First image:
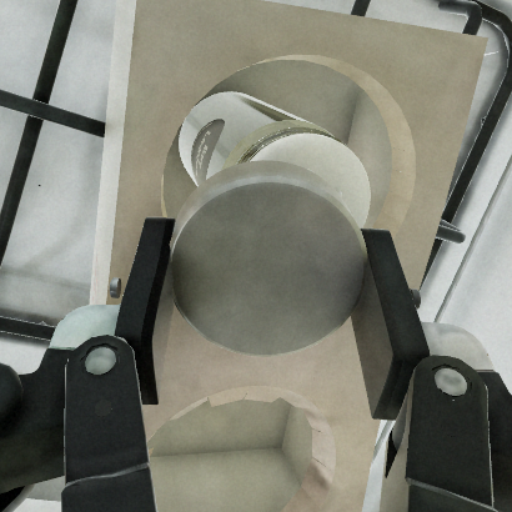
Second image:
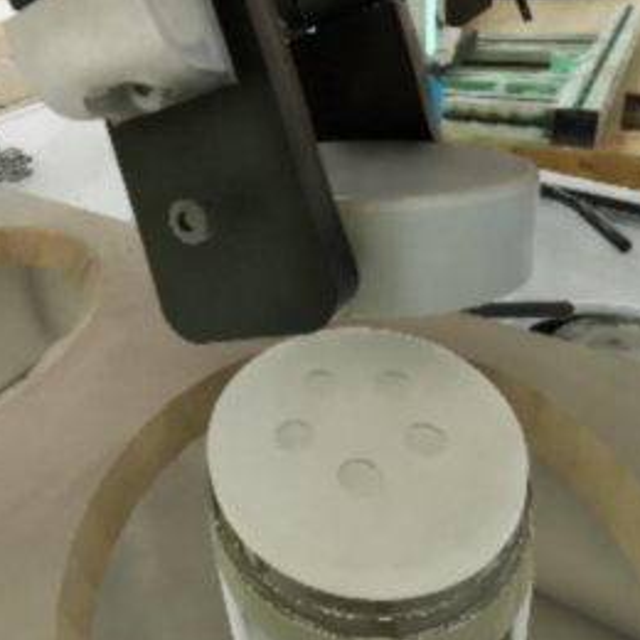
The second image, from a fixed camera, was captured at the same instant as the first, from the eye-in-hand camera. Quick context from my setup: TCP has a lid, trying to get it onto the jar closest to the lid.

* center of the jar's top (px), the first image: (306, 207)
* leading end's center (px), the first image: (263, 248)
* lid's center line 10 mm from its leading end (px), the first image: (266, 266)
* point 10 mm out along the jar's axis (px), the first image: (320, 219)
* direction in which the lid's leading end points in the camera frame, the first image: [0.01, -0.33, 0.95]
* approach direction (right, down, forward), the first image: [-0.23, -0.28, 0.93]
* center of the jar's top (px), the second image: (357, 421)
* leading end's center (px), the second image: (359, 253)
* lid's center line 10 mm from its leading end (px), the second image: (359, 184)
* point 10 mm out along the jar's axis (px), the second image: (353, 361)
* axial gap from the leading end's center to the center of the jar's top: 14.5 mm
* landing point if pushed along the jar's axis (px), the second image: (363, 334)
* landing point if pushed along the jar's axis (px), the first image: (247, 227)

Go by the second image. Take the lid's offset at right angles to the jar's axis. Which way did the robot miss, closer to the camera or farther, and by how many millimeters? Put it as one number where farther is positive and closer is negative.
+17.1 mm

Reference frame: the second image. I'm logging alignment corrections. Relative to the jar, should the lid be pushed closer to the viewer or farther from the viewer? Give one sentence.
It should be pushed closer to the viewer.

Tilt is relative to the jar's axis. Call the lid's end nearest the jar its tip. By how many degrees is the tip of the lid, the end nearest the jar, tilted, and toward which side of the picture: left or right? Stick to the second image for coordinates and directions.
2.7° to the left

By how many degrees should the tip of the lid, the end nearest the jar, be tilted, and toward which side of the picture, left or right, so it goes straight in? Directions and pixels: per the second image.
2.7° to the right

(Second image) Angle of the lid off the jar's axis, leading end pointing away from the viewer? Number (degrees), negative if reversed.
-13.9

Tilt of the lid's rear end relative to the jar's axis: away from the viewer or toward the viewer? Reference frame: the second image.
away
